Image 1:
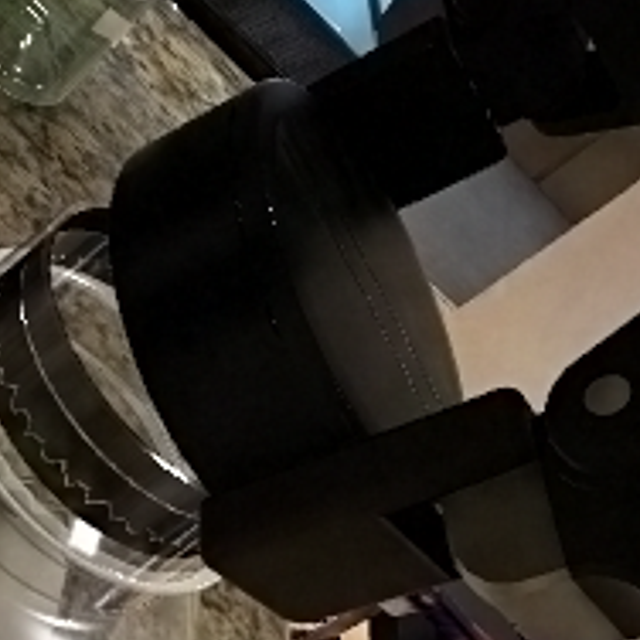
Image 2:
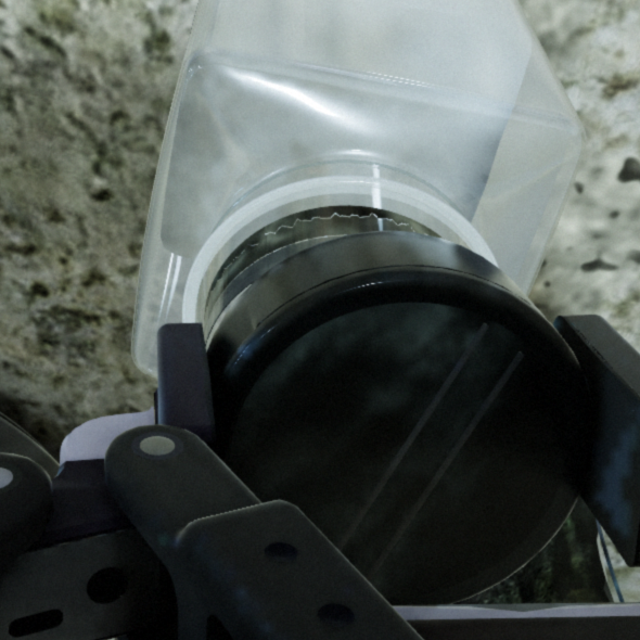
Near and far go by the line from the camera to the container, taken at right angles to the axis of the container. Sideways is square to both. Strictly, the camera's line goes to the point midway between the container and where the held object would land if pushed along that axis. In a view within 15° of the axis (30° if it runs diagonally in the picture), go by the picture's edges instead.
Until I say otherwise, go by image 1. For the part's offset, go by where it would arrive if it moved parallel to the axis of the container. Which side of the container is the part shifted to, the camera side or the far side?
The camera side, 2.5 mm.
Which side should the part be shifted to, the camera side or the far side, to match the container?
The far side, 2.5 mm.
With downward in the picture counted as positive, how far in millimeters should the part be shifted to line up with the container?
-3.9 mm
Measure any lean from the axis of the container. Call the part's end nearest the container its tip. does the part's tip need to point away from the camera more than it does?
yes
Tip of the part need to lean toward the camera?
No
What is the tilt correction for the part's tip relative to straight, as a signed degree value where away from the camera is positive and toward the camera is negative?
+2°
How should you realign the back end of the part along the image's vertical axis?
Tilt it up
